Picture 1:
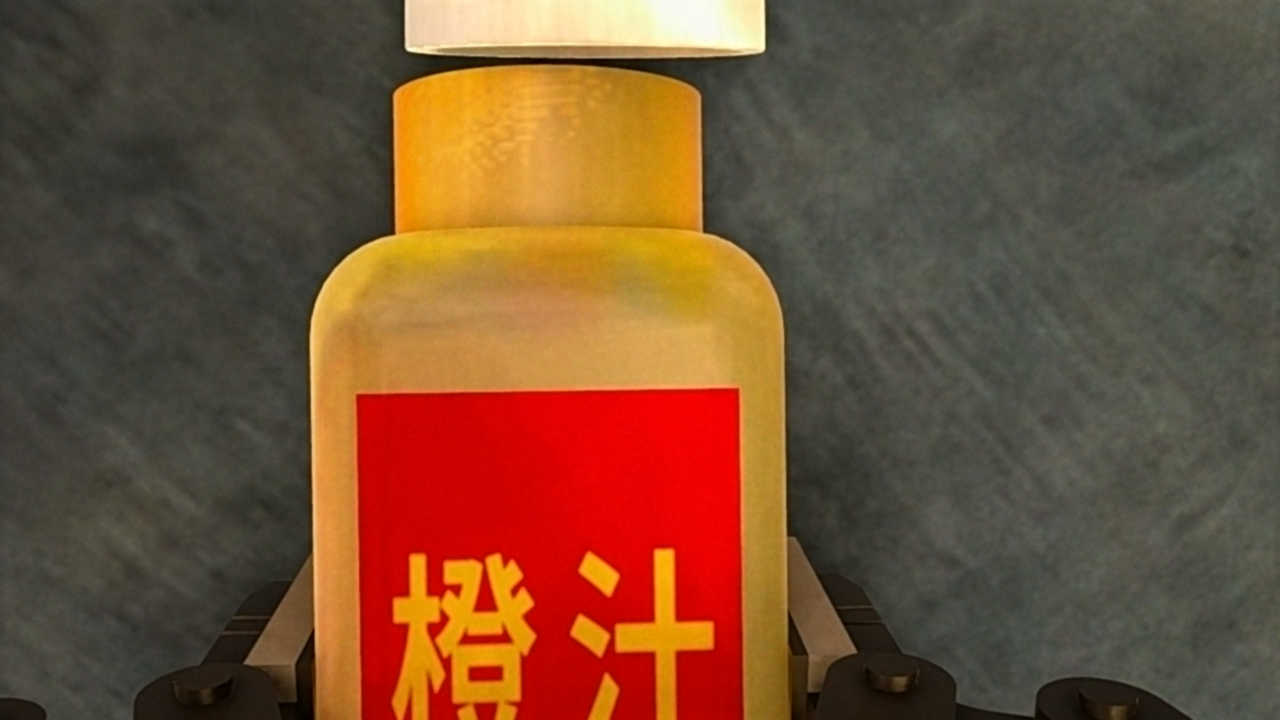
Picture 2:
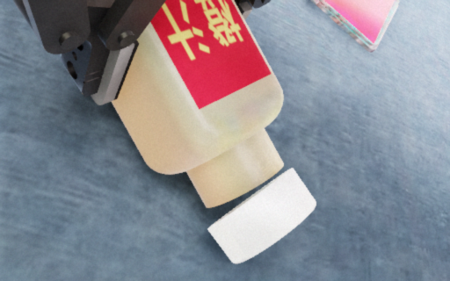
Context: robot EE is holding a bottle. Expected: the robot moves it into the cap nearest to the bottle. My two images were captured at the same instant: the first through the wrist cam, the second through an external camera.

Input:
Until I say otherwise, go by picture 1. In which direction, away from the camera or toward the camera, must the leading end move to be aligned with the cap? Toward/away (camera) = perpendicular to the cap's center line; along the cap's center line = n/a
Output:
Toward
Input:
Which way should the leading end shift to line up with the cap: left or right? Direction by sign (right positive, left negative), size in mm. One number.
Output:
4.3
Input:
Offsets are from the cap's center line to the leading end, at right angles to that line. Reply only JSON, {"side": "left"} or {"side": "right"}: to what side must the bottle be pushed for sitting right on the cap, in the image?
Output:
{"side": "right"}
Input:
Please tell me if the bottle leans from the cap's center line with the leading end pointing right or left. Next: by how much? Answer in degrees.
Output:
0 degrees
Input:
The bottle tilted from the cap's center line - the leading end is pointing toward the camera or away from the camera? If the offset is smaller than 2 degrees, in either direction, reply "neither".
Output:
Away
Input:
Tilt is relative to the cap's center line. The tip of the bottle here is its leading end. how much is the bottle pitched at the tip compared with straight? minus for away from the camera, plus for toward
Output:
-12°
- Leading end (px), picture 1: x=548, y=100
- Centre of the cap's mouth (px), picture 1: x=586, y=51
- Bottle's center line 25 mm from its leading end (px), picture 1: x=551, y=317
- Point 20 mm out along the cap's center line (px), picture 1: x=587, y=231
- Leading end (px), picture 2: x=244, y=184
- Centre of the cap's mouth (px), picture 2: x=249, y=197
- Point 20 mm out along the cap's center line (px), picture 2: x=219, y=155
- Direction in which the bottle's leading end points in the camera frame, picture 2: [0.48, 0.87, 0.04]
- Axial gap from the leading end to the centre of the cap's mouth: 5.3 mm
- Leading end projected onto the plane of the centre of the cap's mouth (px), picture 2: x=252, y=195
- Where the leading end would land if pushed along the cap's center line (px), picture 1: x=547, y=53
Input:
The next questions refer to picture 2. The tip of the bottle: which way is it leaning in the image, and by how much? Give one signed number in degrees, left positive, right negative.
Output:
7°
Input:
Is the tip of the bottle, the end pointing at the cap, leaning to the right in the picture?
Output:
No
